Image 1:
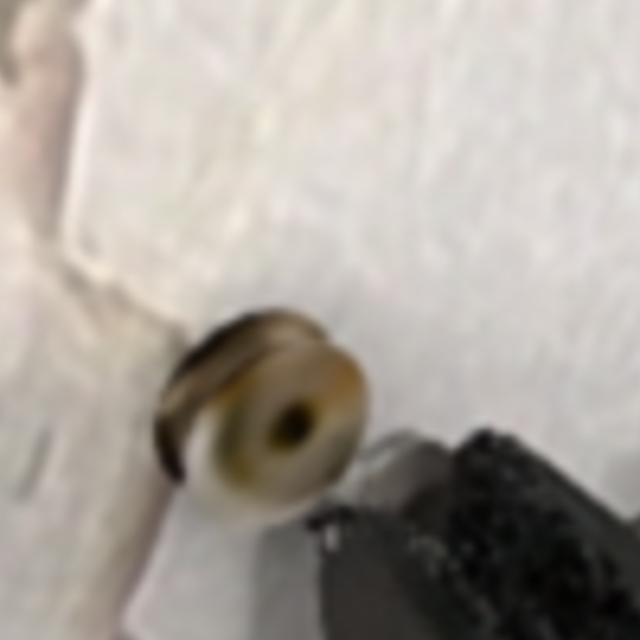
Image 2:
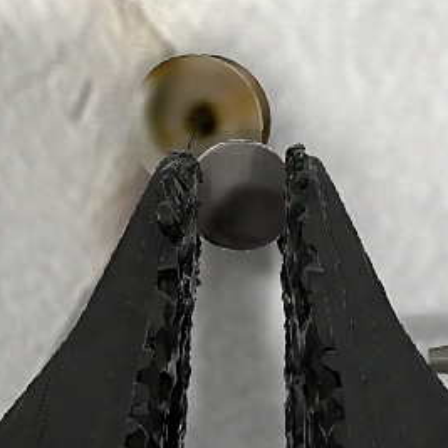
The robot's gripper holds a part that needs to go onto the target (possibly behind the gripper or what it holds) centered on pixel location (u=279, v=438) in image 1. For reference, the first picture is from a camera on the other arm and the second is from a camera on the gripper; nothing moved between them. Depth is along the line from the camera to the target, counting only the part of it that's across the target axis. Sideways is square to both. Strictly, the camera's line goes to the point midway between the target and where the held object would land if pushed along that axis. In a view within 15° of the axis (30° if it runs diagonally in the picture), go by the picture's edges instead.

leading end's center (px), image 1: [381, 499]
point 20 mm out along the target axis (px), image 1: [366, 530]
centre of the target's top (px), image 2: [192, 125]
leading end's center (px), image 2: [240, 192]
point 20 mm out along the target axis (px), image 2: [147, 140]
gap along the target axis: 5.5 mm
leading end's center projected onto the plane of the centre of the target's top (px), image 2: [248, 185]
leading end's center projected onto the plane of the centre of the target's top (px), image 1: [358, 475]
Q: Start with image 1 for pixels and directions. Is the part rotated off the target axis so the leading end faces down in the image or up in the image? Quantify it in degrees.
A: down, 12°
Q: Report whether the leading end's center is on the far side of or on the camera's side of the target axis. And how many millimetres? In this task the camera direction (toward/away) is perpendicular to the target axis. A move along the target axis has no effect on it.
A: far side, 13.3 mm
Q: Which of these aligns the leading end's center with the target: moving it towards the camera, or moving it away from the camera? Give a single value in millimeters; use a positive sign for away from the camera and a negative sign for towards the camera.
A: -13.3
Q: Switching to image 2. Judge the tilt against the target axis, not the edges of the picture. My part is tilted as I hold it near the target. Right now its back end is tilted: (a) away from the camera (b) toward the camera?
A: b
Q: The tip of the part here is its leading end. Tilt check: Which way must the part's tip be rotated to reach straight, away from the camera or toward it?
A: The tip must be rotated 12° toward the camera.
